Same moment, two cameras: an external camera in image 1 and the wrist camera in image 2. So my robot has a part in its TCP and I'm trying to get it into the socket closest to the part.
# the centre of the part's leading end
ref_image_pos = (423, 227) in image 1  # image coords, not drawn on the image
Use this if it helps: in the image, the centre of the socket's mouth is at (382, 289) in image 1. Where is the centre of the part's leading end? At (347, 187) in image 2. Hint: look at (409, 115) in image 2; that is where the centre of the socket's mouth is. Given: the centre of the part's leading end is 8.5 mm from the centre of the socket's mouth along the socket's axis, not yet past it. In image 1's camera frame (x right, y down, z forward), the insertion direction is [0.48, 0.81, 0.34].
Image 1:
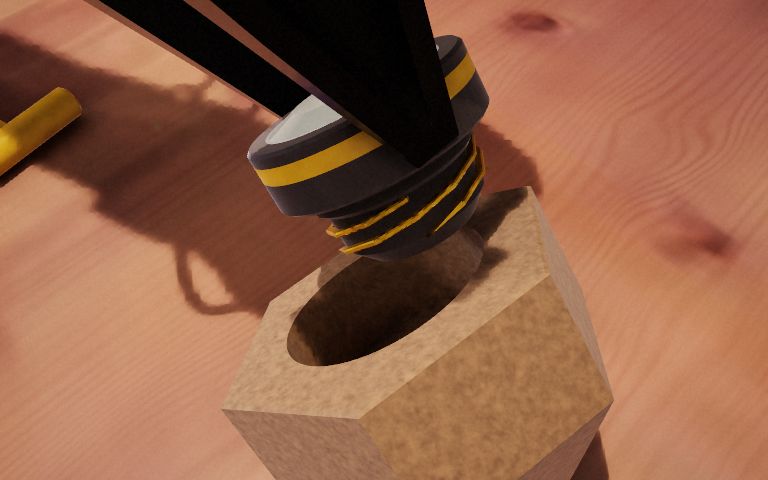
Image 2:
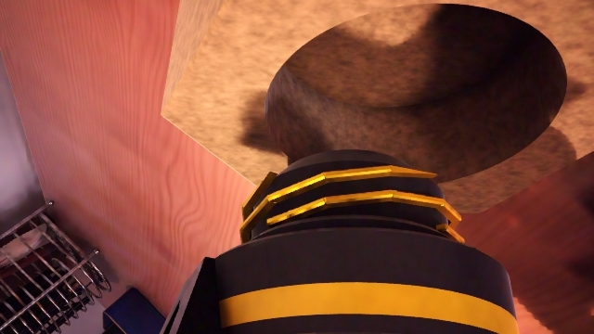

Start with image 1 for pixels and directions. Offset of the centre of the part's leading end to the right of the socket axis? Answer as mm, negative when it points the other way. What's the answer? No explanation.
15.7
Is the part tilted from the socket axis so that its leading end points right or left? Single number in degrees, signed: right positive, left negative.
-1
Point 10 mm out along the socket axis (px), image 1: (361, 255)
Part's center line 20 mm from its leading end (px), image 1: (382, 152)
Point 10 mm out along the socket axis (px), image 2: (415, 162)
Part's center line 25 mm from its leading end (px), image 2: (350, 318)
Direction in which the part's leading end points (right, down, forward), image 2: [0.03, -0.86, 0.51]
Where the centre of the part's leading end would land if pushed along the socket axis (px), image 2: (346, 150)
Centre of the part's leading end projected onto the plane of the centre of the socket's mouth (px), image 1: (439, 256)
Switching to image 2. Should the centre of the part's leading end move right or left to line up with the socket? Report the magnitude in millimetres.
Right, 12.4 mm
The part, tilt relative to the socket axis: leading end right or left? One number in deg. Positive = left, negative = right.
-1
